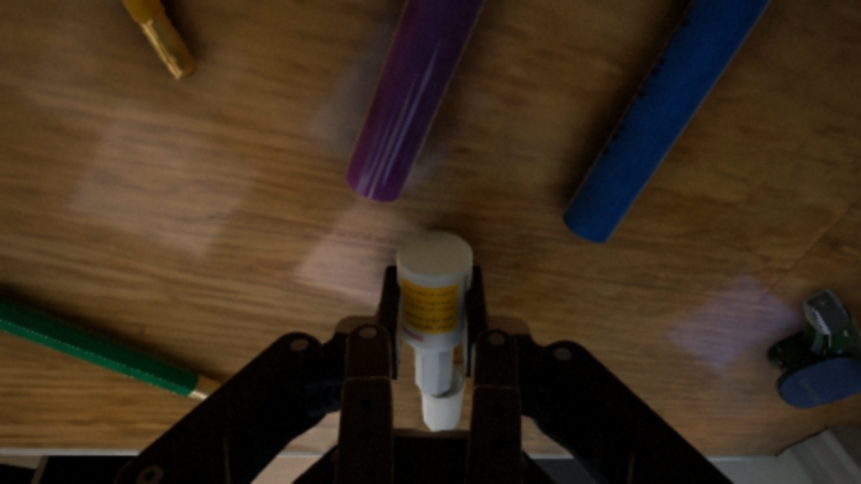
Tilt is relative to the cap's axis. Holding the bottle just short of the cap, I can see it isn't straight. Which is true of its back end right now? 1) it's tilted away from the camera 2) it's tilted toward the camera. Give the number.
1

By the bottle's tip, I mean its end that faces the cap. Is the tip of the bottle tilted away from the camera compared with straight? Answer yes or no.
no

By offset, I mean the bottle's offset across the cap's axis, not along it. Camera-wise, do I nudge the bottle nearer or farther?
farther

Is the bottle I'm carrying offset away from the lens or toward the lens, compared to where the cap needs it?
It's offset toward the lens.

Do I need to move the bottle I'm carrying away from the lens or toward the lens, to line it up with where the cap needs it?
I need to move it away from the lens.

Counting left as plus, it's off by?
3 mm
